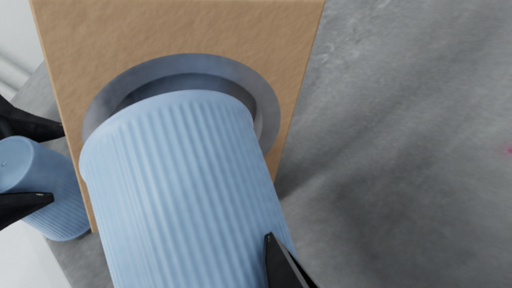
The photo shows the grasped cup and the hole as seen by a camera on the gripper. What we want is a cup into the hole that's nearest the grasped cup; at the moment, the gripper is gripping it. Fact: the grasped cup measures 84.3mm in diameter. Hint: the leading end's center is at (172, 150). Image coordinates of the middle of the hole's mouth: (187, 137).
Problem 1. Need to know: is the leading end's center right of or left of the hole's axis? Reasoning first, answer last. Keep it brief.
Leading end at (172, 150), hole at (187, 137)
Gap along the axis ≈ 19.9 mm
Pushed straight in, it lands at (168, 122)
Its miss has a component of 15.9 px left
Scale that way ≈ 1.86 px/mm
Offset = 15.9 / 1.86 = 8.5 mm
So: left

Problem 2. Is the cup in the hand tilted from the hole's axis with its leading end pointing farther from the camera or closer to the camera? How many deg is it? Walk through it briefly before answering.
If it were straight, the cup would be seen about 47° from end-on
It's seen about 57° from end-on
Its back end leans 57 - 47 = 10° farther from the camera, so its leading end points closer to the camera
So: 10° closer

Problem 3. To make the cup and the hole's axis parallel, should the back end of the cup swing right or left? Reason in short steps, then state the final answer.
Leading end at (172, 150)
50 mm back along its center line: (203, 249)
If it were straight, that would be at (183, 245)
The difference has a component of 18.5 px right
At about 2.57 px/mm, that's 18.5 / 2.57 = 7.2 mm
Its back end leans asin(7.2 / 50) = 8° that way, so its leading end points left
So: left

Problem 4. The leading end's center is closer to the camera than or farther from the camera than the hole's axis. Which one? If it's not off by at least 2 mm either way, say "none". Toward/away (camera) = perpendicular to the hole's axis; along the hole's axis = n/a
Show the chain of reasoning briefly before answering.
Leading end at (172, 150), hole at (187, 137)
Gap along the axis ≈ 19.9 mm
Pushed straight in, it lands at (168, 122)
Its miss has a component of 17.2 px closer to the camera
Scale that way ≈ 1.32 px/mm
Offset = 17.2 / 1.32 = 13.0 mm
So: closer
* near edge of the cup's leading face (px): (164, 92)
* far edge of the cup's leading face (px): (177, 189)
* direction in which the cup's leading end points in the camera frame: [-0.35, -0.73, 0.58]
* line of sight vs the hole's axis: 45°
